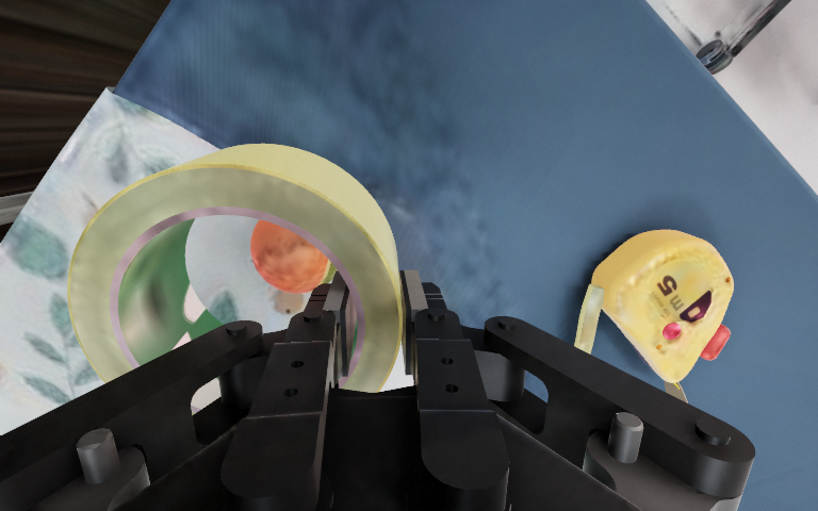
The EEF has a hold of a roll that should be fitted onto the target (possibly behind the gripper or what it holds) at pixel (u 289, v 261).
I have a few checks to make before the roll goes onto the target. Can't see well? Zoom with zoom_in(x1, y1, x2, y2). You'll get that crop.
zoom_in(80, 30, 520, 470)
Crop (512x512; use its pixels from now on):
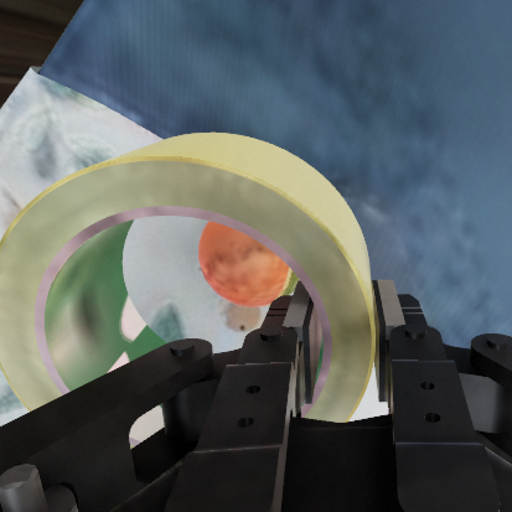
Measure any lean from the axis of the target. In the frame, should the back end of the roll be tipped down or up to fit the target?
up
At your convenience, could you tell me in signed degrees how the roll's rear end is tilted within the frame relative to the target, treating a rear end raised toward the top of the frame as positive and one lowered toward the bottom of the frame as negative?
-4°
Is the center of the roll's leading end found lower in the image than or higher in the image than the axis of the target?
Higher
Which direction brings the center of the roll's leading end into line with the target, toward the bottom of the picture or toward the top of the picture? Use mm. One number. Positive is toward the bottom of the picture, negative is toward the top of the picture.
3.4
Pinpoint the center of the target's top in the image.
[244, 269]
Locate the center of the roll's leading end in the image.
[228, 278]
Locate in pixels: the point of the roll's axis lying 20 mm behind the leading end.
[214, 302]
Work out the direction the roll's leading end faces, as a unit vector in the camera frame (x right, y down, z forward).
[-0.06, -0.37, 0.93]
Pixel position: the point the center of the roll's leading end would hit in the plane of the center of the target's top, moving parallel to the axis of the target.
[240, 261]
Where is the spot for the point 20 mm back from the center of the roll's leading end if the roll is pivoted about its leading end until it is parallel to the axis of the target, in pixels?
[213, 298]
